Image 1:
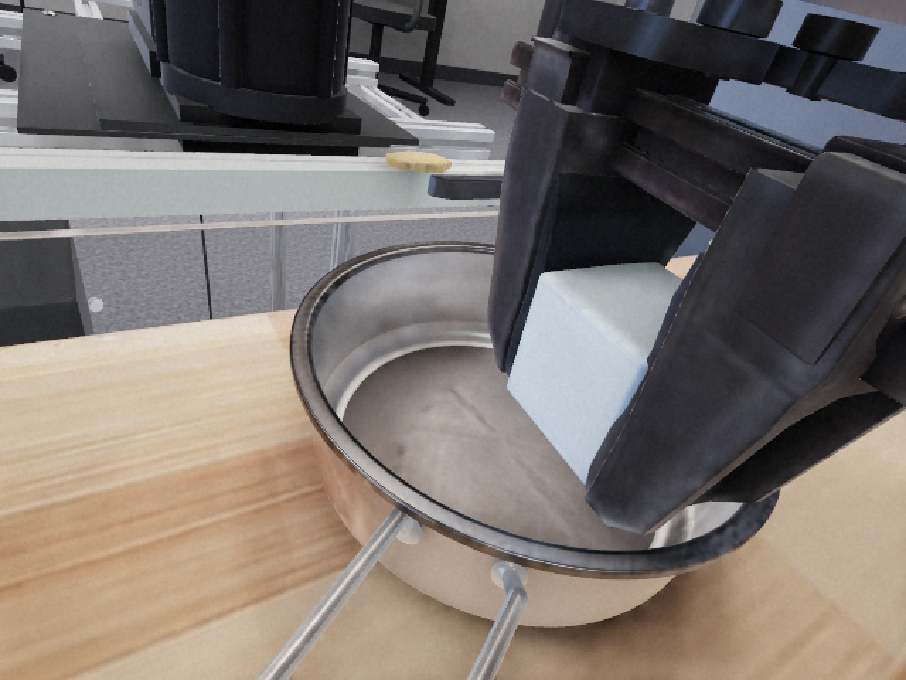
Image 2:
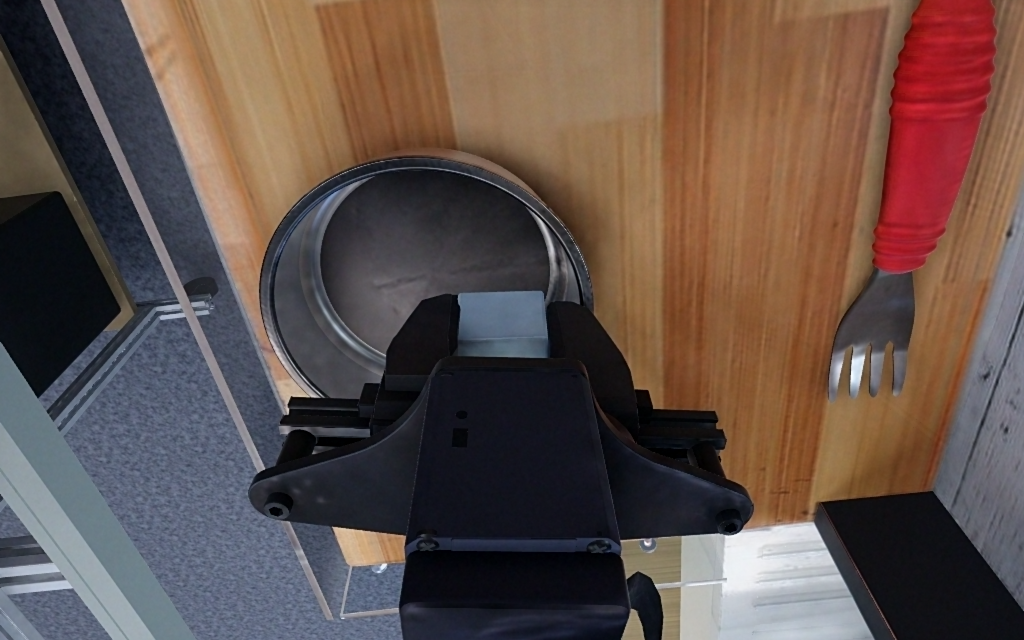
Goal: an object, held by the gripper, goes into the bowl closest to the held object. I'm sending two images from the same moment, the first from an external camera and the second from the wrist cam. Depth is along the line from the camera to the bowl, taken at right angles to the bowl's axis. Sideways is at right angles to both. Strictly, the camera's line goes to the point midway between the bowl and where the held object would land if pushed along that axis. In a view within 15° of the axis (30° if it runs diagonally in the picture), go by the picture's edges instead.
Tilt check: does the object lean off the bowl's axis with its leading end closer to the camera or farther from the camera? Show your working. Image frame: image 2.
If it were straight, the object would be seen about 32° from end-on
It's seen about 35° from end-on
Its tail end leans 35 - 32 = 3° farther from the camera, so its leading end points closer to the camera
So: closer

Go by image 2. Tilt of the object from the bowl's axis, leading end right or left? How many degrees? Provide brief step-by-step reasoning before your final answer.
Leading end at (503, 326)
10 mm back along its center line: (502, 347)
If it were straight, that would be at (503, 346)
The difference has a component of 0.3 px left
At about 3.66 px/mm, that's 0.3 / 3.66 = 0.1 mm
Its tail end leans asin(0.1 / 10) = 1° that way, so its leading end points right
So: 1° right

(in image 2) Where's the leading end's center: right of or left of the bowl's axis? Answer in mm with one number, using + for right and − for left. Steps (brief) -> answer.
Leading end at (503, 326), bowl at (428, 319)
Gap along the axis ≈ 2.1 mm
Pushed straight in, it lands at (502, 323)
Its miss has a component of 74.9 px right
Scale that way ≈ 3.48 px/mm
Offset = 74.9 / 3.48 = 21.5 mm
So: 21.5

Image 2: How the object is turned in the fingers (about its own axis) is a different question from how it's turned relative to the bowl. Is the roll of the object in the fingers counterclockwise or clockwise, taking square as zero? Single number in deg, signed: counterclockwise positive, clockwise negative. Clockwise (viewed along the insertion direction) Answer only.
5
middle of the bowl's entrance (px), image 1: (537, 349)
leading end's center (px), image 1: (599, 417)
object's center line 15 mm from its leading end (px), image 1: (631, 347)
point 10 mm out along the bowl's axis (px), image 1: (552, 308)
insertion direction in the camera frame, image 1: [-0.21, 0.80, 0.56]
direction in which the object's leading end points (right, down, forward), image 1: [-0.17, 0.80, 0.57]
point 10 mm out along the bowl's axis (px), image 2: (424, 338)
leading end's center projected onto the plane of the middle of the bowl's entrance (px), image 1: (594, 426)
